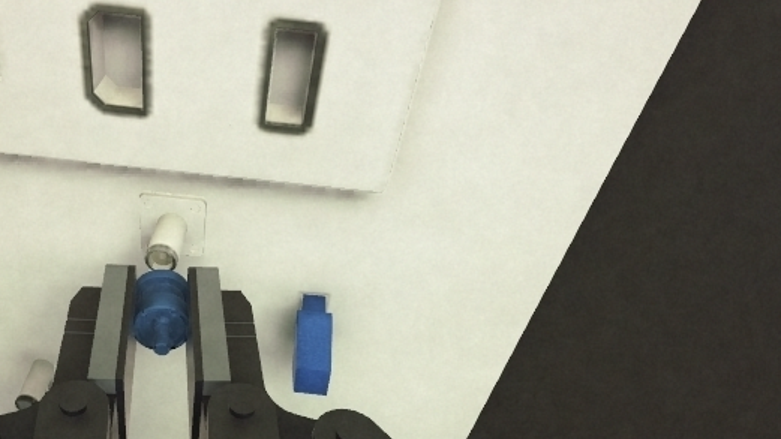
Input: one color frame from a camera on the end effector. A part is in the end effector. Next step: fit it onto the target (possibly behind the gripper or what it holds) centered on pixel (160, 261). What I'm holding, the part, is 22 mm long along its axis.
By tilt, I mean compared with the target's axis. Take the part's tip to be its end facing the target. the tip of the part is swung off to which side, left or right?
left

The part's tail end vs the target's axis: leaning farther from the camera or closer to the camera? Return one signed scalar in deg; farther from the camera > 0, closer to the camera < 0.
-6

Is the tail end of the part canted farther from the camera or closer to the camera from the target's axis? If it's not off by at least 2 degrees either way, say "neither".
closer

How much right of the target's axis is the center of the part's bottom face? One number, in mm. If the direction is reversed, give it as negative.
2.3

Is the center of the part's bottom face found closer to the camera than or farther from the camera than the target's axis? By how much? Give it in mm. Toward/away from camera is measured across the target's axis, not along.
3.0 mm farther

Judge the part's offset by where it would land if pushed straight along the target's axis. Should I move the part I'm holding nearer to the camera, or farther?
I should move it nearer.

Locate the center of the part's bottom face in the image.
(161, 291)

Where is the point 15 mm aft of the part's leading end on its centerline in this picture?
(161, 330)

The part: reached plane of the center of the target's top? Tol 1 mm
no

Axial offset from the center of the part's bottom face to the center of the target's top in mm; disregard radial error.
7.4 mm

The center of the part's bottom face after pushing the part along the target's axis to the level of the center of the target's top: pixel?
(166, 272)

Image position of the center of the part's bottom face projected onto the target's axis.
(155, 279)
